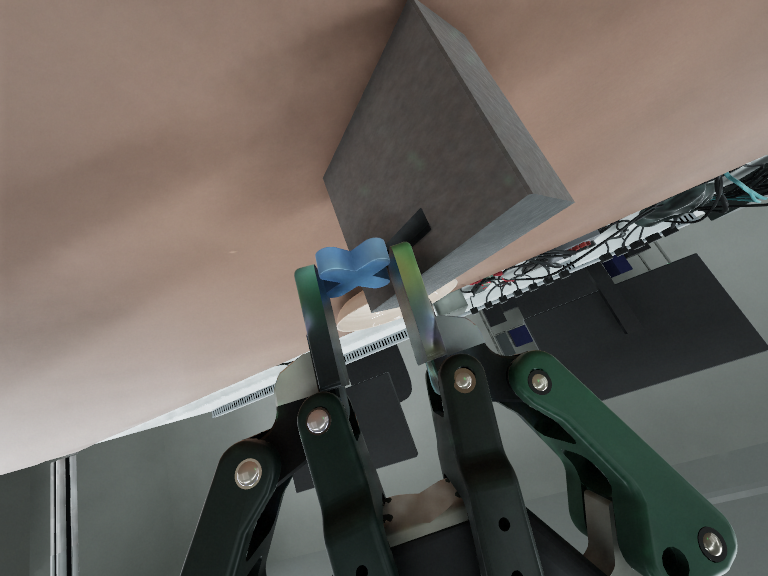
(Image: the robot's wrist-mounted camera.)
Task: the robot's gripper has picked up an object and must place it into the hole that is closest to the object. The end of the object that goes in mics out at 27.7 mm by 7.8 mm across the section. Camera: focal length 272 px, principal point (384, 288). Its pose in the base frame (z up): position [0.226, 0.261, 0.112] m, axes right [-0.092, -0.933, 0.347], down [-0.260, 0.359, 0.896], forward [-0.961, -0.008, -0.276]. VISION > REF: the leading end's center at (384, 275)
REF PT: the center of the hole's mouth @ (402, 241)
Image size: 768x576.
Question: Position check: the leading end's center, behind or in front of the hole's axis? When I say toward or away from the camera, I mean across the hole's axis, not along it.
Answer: Behind

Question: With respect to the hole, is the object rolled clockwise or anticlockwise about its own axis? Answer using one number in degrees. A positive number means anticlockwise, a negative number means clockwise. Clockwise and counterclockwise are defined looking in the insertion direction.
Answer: -1

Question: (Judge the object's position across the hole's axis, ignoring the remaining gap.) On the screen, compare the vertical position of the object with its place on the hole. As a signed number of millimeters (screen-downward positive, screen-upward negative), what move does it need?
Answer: -13.2 mm

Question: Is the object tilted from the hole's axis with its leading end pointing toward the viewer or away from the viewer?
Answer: Away

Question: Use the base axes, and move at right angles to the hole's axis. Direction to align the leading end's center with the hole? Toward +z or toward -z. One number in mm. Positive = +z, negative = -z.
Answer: -11.0

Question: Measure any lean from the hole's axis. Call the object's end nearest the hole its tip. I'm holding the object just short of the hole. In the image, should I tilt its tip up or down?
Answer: Up

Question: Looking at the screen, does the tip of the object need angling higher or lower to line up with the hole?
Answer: Higher

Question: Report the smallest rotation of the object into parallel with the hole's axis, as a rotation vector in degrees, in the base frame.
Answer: [5, -4, 13]

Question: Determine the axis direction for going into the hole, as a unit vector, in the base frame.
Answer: [-0.63, -0.78, 0.00]

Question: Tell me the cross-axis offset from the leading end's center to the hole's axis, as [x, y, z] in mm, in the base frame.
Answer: [5.8, -4.6, -11.0]
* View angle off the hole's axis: 48°
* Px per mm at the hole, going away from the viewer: 1.7

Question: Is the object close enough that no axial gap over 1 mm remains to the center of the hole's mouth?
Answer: No
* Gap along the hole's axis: 9.5 mm
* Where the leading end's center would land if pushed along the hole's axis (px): (402, 273)
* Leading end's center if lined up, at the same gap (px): (384, 241)
